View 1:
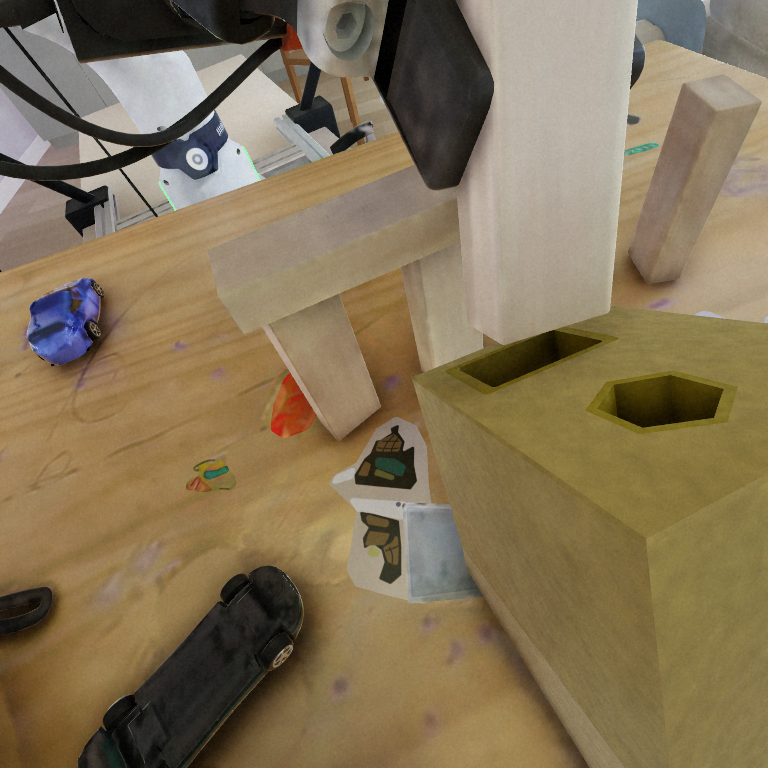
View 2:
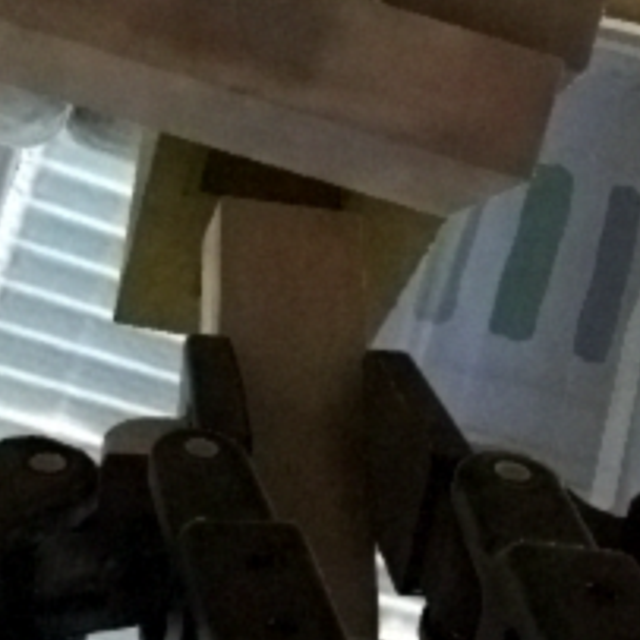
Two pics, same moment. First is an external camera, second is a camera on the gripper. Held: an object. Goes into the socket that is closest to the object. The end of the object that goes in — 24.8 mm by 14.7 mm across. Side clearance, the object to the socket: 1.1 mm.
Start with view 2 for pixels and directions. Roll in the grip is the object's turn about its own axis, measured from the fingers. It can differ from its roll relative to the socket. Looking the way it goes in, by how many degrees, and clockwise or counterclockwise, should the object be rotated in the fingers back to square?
It should be rotated 5° counterclockwise back to square.

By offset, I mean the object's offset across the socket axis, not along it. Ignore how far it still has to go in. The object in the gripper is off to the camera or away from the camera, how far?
Away from the camera, 4.4 mm.

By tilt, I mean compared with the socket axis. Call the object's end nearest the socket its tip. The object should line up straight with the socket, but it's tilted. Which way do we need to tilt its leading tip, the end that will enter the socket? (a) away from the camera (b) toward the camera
a

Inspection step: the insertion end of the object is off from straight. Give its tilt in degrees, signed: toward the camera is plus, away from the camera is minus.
11°

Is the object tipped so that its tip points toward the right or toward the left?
Its tip points toward the left.
